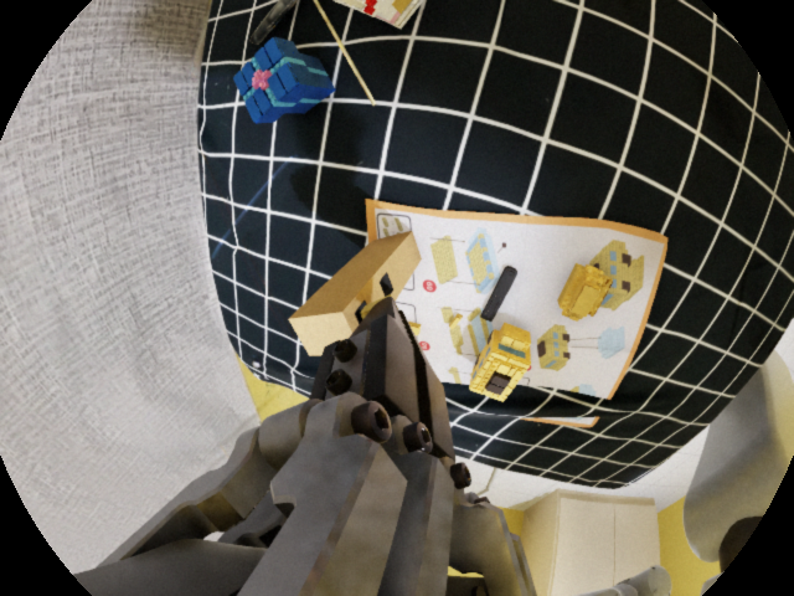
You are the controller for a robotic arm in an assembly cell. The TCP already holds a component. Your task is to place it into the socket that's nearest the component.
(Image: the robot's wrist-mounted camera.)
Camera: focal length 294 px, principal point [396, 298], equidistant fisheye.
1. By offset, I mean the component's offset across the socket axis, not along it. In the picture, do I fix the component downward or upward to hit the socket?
Fix it upward in the picture.
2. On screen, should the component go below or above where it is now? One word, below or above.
above
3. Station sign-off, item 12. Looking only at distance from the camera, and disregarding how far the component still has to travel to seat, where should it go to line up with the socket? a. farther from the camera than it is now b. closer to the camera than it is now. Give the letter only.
a
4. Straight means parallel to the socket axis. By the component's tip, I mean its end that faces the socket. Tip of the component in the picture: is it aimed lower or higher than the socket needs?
lower
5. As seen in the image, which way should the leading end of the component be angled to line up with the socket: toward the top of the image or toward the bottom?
top
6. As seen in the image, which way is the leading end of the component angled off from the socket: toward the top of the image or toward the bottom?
bottom
